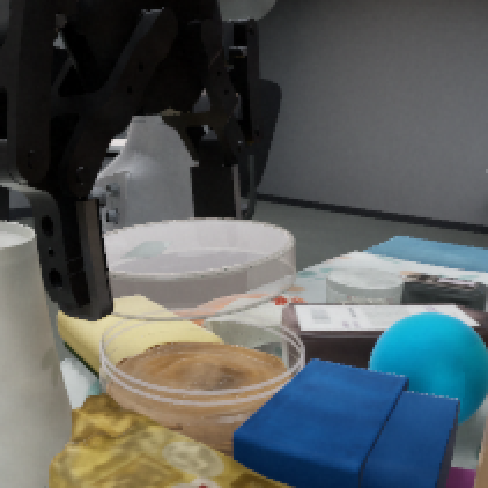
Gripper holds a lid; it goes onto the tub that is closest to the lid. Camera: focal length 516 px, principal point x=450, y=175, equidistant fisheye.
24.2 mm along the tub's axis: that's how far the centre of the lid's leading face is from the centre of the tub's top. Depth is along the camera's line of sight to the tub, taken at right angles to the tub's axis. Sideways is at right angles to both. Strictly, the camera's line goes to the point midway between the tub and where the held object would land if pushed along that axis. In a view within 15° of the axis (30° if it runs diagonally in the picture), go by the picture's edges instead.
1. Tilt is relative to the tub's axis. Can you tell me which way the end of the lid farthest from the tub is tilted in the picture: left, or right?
Left
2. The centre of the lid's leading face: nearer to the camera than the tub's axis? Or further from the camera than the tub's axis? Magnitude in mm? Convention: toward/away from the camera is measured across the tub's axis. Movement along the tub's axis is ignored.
Unclear from this view: somewhere between 2.0 mm further and 12.0 mm further. A closer look or another angle would help.
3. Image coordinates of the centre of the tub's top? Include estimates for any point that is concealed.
x=201, y=342
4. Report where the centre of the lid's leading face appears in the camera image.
x=189, y=279
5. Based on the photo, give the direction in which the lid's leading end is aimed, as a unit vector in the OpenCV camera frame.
[-0.01, 0.99, 0.12]
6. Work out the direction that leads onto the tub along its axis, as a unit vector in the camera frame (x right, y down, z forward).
[-0.10, 0.99, 0.05]
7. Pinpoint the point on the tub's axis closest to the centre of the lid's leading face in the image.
x=201, y=282
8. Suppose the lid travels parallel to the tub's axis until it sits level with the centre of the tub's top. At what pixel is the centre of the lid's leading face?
x=190, y=338
